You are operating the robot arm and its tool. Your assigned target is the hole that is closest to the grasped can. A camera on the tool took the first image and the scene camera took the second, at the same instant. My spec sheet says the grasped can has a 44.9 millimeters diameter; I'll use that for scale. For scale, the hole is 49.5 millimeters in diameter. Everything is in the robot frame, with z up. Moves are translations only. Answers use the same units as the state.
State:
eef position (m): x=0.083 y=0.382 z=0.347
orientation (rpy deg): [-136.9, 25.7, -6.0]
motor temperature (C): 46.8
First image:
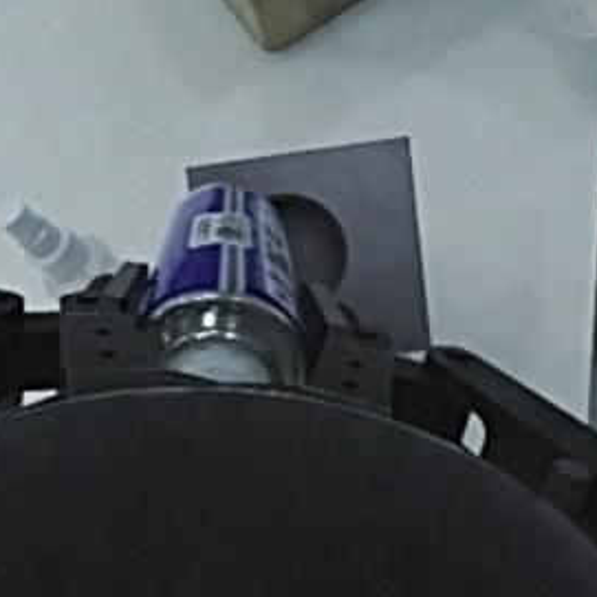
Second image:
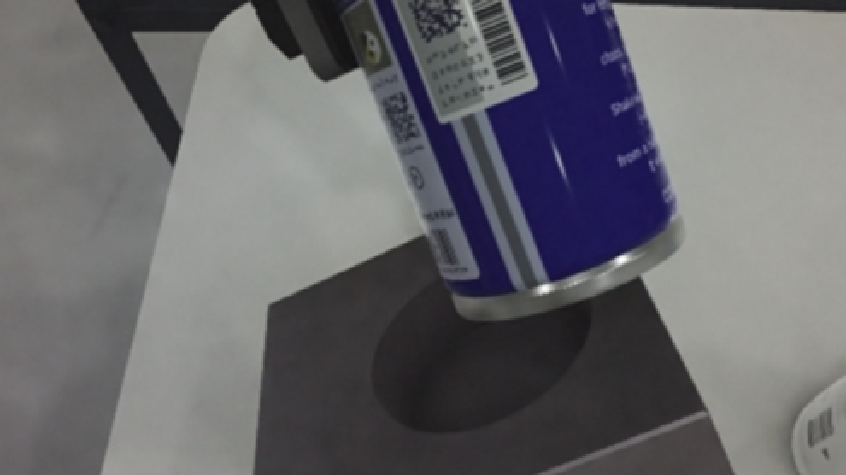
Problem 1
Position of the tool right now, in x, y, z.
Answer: x=0.083 y=0.382 z=0.347

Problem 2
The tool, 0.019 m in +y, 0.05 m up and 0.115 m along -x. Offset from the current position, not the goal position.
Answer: x=-0.115 y=0.019 z=0.050
